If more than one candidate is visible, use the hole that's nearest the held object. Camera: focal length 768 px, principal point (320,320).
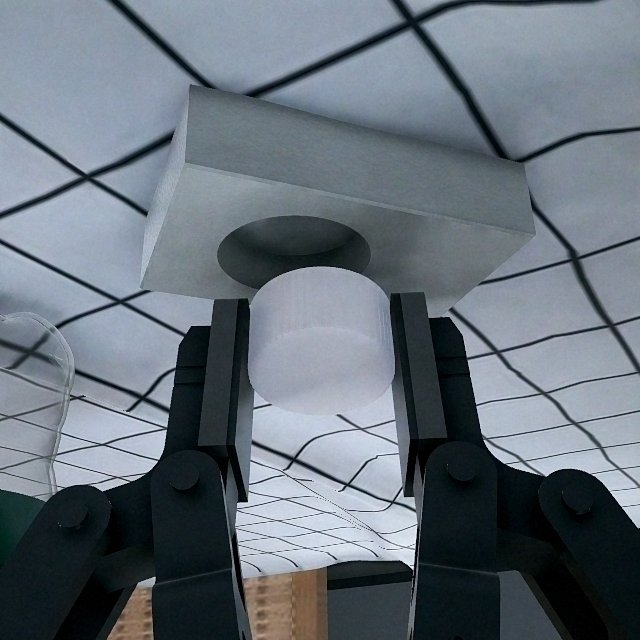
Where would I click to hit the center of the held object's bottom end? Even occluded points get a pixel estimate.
(320,315)

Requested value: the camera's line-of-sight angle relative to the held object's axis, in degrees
49

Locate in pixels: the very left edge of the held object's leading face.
(249,316)

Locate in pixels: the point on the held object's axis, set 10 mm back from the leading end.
(321,351)

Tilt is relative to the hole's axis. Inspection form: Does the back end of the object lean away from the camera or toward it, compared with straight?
The back end leans 15° toward the camera.

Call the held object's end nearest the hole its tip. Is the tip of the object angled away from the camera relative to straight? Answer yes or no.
yes

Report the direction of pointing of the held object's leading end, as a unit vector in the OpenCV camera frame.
[-0.02, -0.76, 0.65]

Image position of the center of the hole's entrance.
(294,258)

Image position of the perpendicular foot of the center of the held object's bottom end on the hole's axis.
(294,288)

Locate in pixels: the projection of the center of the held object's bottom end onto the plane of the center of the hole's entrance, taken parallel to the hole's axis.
(319,286)

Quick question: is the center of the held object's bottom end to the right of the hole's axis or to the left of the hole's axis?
right

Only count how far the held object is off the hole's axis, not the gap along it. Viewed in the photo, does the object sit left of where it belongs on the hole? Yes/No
No

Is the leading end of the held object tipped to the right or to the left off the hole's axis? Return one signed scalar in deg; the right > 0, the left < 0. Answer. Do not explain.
0

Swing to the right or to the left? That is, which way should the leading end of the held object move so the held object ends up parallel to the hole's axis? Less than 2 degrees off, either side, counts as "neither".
neither

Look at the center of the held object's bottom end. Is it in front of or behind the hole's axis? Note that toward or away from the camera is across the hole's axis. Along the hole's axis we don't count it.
behind

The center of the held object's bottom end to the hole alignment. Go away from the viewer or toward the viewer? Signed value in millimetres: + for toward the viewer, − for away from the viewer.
+12.7
